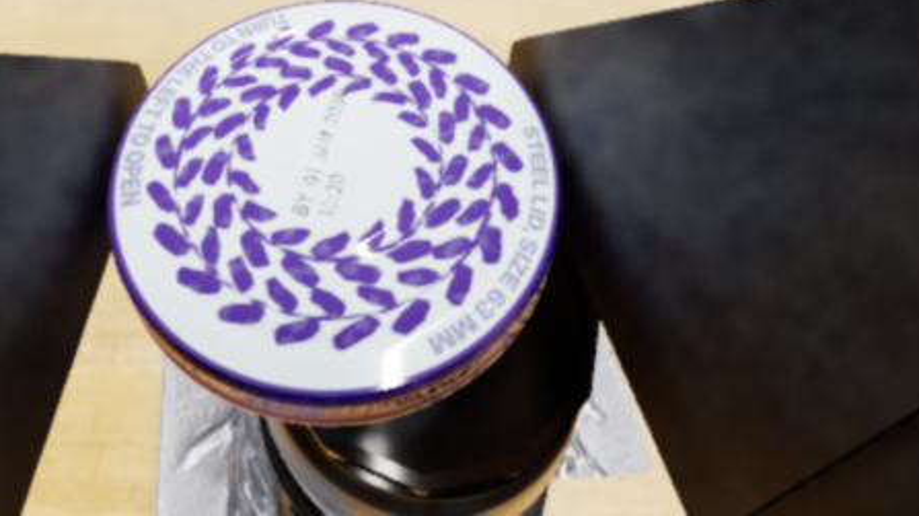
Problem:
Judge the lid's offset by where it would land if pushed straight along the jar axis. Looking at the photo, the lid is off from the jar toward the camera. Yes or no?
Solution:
No
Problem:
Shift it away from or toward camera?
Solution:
Toward
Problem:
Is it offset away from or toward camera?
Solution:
Away
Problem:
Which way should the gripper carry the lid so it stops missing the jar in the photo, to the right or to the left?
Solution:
It should carry it to the right.
